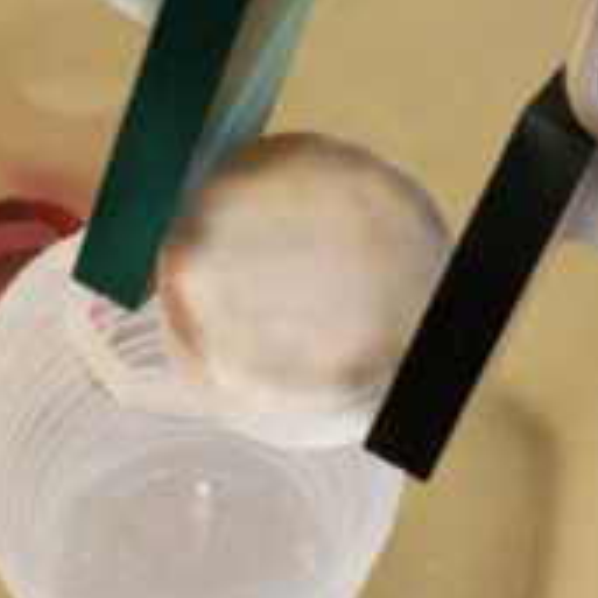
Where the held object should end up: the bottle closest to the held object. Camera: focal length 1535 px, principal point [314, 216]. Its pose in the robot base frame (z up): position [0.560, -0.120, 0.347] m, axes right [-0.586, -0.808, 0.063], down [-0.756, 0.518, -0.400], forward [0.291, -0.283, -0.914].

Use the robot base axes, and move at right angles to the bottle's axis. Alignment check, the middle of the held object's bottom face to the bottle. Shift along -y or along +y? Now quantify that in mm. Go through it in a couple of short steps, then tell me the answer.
Move right ≈ -13.1 mm, along [-0.61, -0.79, 0.00]
Move farther from the camera ≈ 4.4 mm, along [0.79, -0.61, 0.00]
y: -13.1 × -0.79 + 4.4 × -0.61 = 7.7 mm
=> 7.7 mm +y
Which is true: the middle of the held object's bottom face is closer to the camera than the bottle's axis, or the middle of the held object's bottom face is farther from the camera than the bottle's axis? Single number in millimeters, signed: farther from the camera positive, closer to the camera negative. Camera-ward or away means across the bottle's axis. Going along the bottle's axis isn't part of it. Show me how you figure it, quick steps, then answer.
Leading end at [301, 317], bottle at [174, 283]
Gap along the axis ≈ 3.7 mm
Pushed straight on, it lands at [299, 329]
Its miss has a component of 40.3 px closer to the camera
Scale that way ≈ 9.15 px/mm
Offset = 40.3 / 9.15 = 4.4 mm
=> -4.4
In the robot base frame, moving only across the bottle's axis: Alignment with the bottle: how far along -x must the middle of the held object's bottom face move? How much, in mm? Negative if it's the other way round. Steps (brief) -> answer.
Move right ≈ -13.1 mm, along [-0.61, -0.79, 0.00]
Move farther from the camera ≈ 4.4 mm, along [0.79, -0.61, 0.00]
x: -13.1 × -0.61 + 4.4 × 0.79 = 11.5 mm
=> -11.5
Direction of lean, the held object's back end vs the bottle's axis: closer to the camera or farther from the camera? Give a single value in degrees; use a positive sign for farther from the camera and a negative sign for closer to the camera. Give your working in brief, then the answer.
If it were straight, the held object would be seen about 20° from end-on
It's seen about 24° from end-on
Its back end leans 24 - 20 = 4° farther from the camera, so its leading end points closer to the camera
=> +4
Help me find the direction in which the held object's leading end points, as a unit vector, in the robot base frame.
[-0.06, 0.04, -1.00]
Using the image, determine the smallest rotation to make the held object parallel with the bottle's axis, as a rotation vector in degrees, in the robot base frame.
[-2, -3, 0]
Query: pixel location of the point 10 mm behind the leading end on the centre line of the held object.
[307, 274]
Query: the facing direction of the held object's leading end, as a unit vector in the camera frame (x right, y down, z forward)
[-0.06, 0.46, 0.88]
